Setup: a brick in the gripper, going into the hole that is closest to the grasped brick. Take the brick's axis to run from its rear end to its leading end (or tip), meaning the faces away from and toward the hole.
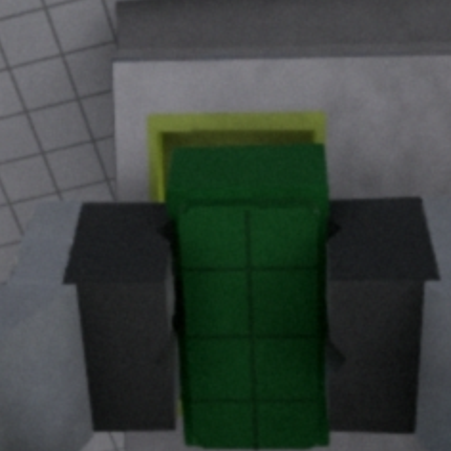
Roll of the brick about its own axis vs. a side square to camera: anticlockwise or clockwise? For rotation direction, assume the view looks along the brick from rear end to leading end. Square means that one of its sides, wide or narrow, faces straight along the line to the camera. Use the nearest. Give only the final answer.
Anticlockwise
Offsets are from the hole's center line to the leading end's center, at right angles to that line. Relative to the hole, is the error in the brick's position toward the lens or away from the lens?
Toward the lens
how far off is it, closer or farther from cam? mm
closer, 4.6 mm
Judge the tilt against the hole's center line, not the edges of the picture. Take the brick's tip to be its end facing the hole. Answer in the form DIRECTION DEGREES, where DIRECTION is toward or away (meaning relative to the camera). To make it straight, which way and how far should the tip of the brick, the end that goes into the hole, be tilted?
away 15
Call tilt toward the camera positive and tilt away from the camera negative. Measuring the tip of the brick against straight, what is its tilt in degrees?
+15°
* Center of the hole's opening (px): [237, 269]
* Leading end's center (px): [252, 276]
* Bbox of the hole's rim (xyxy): [156, 129, 315, 401]
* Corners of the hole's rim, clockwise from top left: [156, 131], [315, 129], [315, 401], [164, 400]
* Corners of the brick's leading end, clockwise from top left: [171, 147], [325, 142], [326, 392], [189, 393]
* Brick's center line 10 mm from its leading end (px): [251, 327]
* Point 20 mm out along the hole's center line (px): [235, 322]
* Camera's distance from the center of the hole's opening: 14.5 cm
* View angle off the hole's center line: 17°
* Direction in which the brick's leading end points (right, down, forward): [0.10, -0.45, 0.89]
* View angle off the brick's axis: 32°
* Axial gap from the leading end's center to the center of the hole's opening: 17.5 mm
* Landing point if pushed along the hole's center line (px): [252, 234]
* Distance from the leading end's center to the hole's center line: 4.9 mm
